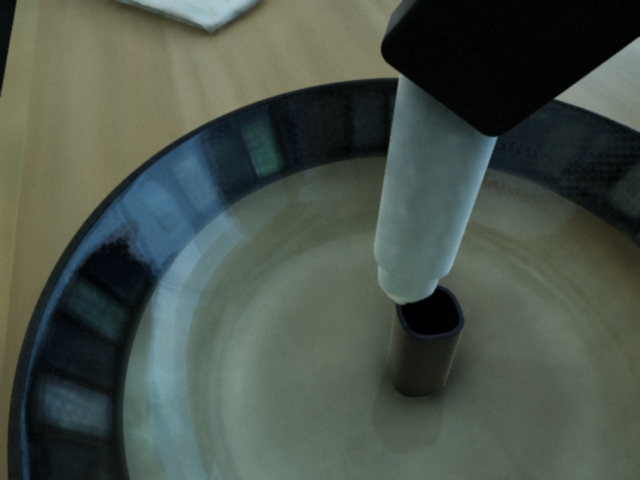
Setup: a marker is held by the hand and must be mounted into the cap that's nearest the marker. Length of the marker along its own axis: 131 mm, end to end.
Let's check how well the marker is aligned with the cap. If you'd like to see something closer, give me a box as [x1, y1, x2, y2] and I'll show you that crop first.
[310, 170, 510, 370]
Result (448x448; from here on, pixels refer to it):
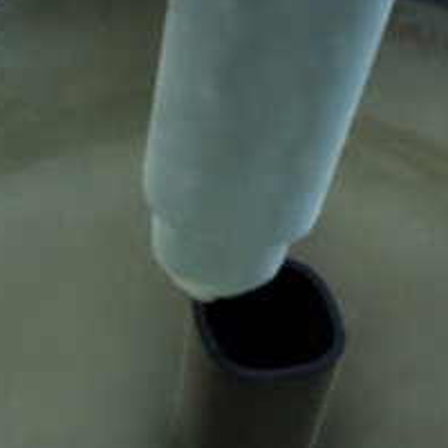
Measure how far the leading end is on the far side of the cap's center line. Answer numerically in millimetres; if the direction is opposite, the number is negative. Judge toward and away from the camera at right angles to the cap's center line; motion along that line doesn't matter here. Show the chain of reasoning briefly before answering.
Leading end at [203, 293], cap at [267, 316]
Gap along the axis ≈ 5.3 mm
Pushed straight in, it lands at [199, 317]
Its miss has a component of 15.3 px to the near side
Scale that way ≈ 6.72 px/mm
Offset = 15.3 / 6.72 = 2.3 mm
Answer: -2.3
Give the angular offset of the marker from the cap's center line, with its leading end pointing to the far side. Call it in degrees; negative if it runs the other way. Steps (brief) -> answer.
If it were straight, the marker would be seen about 35° from end-on
It's seen about 31° from end-on
Its upper end leans 35 - 31 = 4° to the near side, so its leading end points to the far side
Answer: 4
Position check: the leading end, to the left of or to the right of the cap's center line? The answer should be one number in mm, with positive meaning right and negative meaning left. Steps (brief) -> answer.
Leading end at [203, 293], cap at [267, 316]
Gap along the axis ≈ 5.3 mm
Pushed straight in, it lands at [199, 317]
Its miss has a component of 66.3 px left
Scale that way ≈ 8.27 px/mm
Offset = 66.3 / 8.27 = 8.0 mm
Answer: -8.0
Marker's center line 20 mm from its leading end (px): [226, 199]
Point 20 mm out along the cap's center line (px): [290, 214]
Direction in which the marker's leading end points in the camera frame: [0.00, 0.59, 0.80]
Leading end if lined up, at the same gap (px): [273, 291]
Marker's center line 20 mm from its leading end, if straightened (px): [219, 186]
